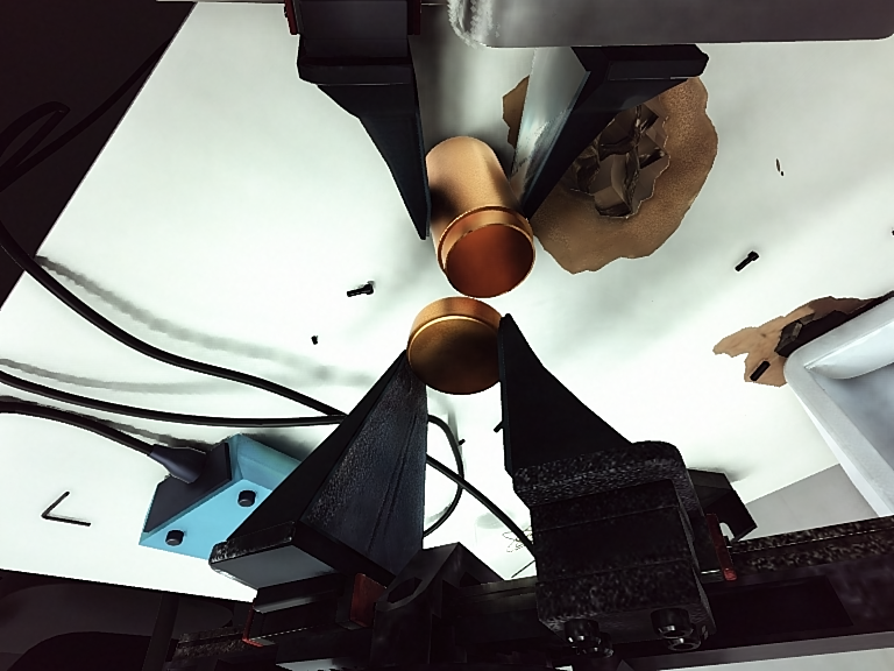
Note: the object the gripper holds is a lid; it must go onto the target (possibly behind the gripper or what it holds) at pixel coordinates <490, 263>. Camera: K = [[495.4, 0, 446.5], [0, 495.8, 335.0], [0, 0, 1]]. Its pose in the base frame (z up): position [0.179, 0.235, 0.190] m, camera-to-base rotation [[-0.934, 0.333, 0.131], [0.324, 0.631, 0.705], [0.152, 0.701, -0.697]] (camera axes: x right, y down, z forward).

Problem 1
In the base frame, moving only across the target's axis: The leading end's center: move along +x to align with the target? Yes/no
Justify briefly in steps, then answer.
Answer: Move right ≈ 16.6 mm, along [-1.00, 0.08, 0.00]
Move to the far side ≈ -14.6 mm, along [0.08, 1.00, 0.00]
x: 16.6 × -1.0 + -14.6 × 0.08 = -17.8 mm
So: no

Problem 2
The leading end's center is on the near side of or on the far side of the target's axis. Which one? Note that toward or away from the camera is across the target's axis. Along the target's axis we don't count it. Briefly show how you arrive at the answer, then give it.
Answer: Leading end at (460, 338), target at (490, 263)
Gap along the axis ≈ 15.1 mm
Pushed straight on, it lands at (452, 308)
Its miss has a component of 32.4 px to the far side
Scale that way ≈ 2.22 px/mm
Offset = 32.4 / 2.22 = 14.6 mm
So: far side

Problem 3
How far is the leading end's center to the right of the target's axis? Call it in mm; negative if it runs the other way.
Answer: -16.6

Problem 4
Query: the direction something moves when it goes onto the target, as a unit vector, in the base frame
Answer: [0.00, 0.00, -1.00]

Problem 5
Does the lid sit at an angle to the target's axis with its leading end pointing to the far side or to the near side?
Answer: far side

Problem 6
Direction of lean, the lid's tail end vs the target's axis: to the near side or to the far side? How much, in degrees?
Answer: near side, 12°

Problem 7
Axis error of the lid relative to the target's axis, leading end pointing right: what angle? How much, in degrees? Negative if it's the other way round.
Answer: +11

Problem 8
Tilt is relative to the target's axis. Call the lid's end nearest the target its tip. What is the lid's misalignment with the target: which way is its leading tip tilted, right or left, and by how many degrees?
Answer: Right, 11 degrees
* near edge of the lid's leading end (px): (448, 296)
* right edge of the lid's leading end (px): (509, 329)
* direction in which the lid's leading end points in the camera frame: [0.08, -0.60, 0.80]
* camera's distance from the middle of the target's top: 16.6 cm
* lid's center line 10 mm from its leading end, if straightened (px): (465, 360)
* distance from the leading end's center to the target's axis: 22.1 mm
